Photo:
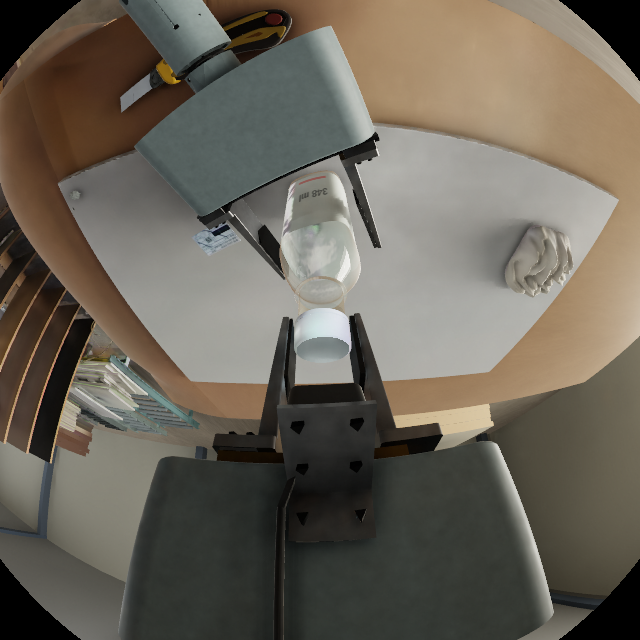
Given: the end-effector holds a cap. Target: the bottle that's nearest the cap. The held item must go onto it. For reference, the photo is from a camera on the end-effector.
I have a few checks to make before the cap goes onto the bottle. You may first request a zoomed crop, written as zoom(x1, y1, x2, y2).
zoom(270, 280, 370, 380)
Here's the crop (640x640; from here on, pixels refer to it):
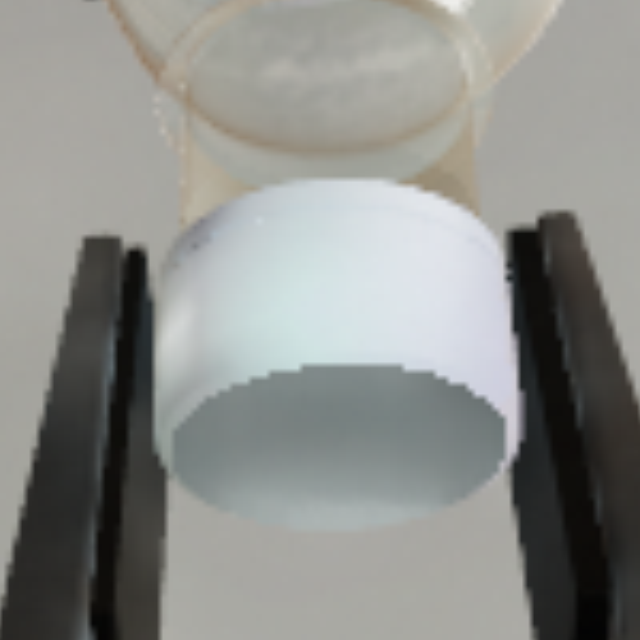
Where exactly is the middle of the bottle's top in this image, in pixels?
(331, 237)
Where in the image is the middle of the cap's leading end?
(332, 286)
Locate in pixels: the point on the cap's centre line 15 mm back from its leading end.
(337, 407)
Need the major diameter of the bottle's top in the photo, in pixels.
299 px
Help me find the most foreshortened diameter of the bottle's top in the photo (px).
181 px
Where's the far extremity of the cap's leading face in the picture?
(335, 378)
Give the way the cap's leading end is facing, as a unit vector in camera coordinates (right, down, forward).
[-0.03, -0.81, 0.58]
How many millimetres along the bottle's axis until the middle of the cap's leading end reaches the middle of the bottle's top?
7 mm
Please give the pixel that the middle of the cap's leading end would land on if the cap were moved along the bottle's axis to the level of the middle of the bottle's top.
(330, 237)
